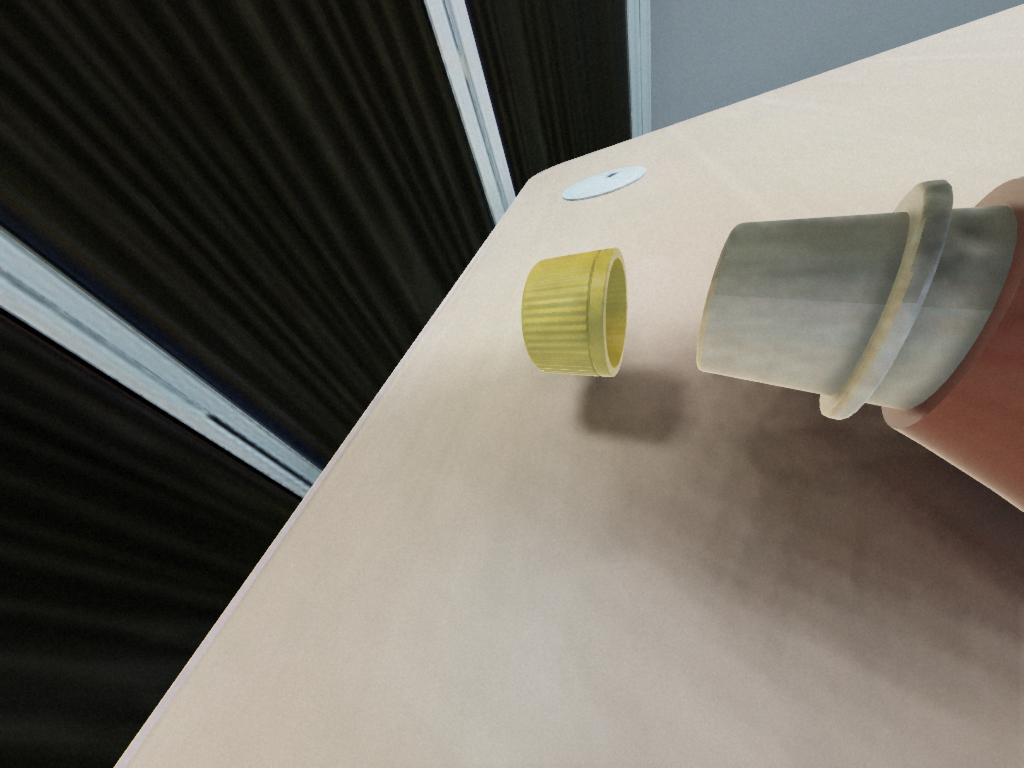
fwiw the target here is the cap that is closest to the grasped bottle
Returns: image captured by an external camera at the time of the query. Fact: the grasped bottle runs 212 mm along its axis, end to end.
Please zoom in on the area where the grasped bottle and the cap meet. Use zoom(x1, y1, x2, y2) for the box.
zoom(394, 60, 1024, 690)
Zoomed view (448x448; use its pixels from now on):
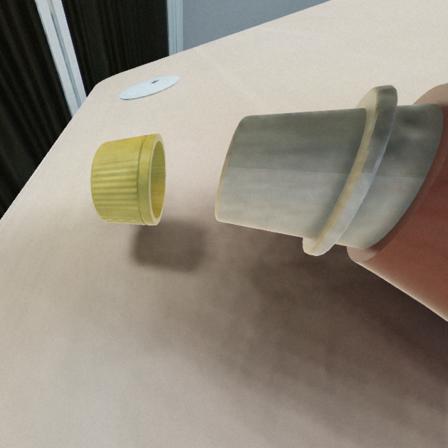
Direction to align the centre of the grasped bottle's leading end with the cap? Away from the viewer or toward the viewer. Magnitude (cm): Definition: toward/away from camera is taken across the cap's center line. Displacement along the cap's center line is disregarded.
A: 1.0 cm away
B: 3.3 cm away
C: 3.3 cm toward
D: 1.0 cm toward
A
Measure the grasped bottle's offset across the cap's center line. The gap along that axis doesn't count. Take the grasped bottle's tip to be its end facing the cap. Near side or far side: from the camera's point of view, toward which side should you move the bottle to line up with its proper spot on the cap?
Far side
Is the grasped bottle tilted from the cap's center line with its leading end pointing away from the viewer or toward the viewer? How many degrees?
12 degrees away
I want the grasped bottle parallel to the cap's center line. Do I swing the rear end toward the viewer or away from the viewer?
away
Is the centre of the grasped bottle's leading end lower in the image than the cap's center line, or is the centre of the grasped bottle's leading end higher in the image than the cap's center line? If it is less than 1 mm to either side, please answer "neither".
higher
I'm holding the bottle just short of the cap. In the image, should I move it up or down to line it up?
down
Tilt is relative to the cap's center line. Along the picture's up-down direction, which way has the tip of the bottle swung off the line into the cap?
Upward
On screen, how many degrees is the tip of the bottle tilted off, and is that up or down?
8°, up
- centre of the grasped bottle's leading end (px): [230, 172]
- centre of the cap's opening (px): [158, 181]
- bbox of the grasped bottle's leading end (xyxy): [213, 116, 245, 220]
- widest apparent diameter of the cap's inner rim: 78 px
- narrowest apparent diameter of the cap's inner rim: 15 px
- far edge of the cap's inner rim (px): [165, 180]
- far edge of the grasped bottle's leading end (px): [236, 173]
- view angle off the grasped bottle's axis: 82 degrees
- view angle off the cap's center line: 80 degrees
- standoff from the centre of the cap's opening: 1.9 cm
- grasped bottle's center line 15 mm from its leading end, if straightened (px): [311, 167]
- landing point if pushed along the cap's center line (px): [152, 176]
